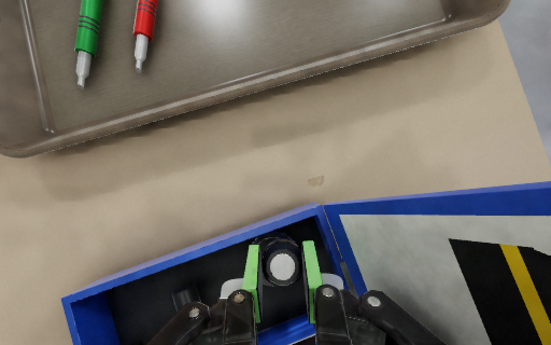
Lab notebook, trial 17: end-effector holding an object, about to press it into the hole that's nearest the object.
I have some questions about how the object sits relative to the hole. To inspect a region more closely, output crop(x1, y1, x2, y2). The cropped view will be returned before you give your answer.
crop(210, 190, 330, 310)
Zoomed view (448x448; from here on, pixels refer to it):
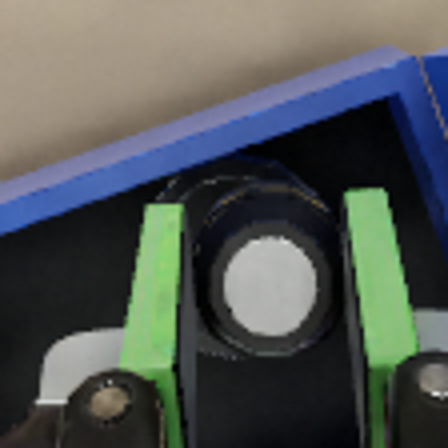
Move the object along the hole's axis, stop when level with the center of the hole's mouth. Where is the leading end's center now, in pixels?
[270, 247]
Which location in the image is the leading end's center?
[270, 256]
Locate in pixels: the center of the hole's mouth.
[236, 258]
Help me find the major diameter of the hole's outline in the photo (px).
164 px
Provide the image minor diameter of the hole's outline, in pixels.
158 px
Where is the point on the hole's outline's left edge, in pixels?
[156, 250]
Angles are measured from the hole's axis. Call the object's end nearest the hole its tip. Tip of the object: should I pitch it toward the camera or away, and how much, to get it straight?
Toward, 6°
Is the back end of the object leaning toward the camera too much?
Yes
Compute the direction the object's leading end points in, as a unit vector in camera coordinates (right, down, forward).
[0.03, 0.17, 0.98]
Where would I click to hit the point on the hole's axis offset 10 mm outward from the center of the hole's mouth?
[234, 274]
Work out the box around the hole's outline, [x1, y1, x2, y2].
[157, 176, 316, 340]
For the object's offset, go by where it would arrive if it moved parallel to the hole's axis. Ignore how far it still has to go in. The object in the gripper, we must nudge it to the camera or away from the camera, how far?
Away from the camera, 2.6 mm.
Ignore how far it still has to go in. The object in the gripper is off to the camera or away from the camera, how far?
To the camera, 2.6 mm.
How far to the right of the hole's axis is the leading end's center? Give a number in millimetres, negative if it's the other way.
6.5
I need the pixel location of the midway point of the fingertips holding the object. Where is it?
[268, 246]
